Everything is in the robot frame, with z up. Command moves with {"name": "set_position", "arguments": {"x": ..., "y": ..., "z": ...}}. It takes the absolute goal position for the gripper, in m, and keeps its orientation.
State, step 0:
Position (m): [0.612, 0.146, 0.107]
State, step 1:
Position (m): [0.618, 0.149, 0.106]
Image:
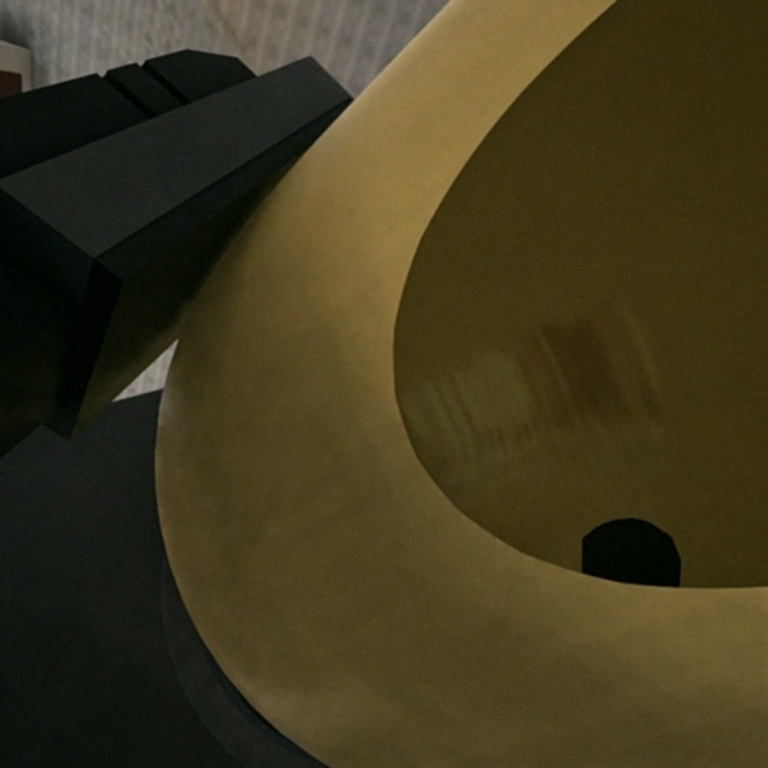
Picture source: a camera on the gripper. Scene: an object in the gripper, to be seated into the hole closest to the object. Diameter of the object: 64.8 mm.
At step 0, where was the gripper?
[0.612, 0.146, 0.107]
